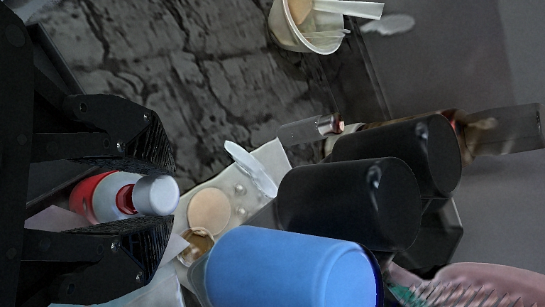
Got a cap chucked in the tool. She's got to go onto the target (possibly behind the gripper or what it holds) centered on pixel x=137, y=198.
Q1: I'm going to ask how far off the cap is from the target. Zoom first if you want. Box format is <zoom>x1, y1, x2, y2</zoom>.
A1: <zoom>80, 140, 180, 240</zoom>
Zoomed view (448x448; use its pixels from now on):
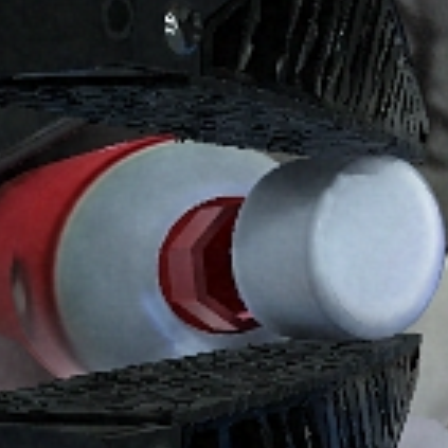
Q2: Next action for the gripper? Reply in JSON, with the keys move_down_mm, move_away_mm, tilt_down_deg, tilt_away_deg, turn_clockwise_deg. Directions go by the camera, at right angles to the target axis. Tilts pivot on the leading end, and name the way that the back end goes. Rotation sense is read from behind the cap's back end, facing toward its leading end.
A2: {"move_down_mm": 1.7, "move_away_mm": 0.0, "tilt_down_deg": -1, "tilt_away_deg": -24, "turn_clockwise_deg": 0}
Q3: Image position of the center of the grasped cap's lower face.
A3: (299, 248)
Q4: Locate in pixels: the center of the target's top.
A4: (258, 263)
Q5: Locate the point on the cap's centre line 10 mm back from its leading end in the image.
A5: (358, 246)
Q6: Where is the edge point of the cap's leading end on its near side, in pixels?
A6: (225, 252)
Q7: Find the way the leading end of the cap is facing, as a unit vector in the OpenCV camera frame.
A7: [-0.90, 0.07, 0.43]
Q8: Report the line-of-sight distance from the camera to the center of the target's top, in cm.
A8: 21.8 cm
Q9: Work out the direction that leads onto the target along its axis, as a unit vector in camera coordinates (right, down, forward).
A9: [-0.64, 0.12, 0.76]
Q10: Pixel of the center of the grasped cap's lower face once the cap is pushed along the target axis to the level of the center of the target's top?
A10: (258, 250)
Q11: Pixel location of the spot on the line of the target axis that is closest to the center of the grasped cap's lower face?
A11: (299, 261)
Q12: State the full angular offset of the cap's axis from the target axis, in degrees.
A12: 23.8
